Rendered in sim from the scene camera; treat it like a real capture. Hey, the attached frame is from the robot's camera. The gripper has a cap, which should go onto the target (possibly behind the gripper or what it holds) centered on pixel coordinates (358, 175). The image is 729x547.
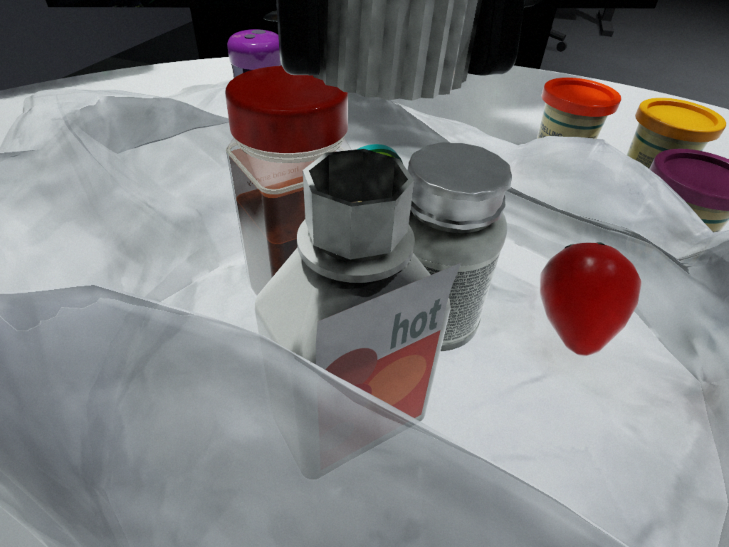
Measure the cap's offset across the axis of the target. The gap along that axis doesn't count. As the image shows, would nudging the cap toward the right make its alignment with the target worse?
Yes

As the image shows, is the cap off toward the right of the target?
Yes

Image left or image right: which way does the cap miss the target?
Image right

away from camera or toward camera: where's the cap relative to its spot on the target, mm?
toward camera, 1.7 mm

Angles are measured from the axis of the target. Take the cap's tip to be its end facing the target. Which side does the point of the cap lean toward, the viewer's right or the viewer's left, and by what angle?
The viewer's left, 2°

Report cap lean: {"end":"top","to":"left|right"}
{"end":"top","to":"right"}

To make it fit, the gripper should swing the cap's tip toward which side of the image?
Right
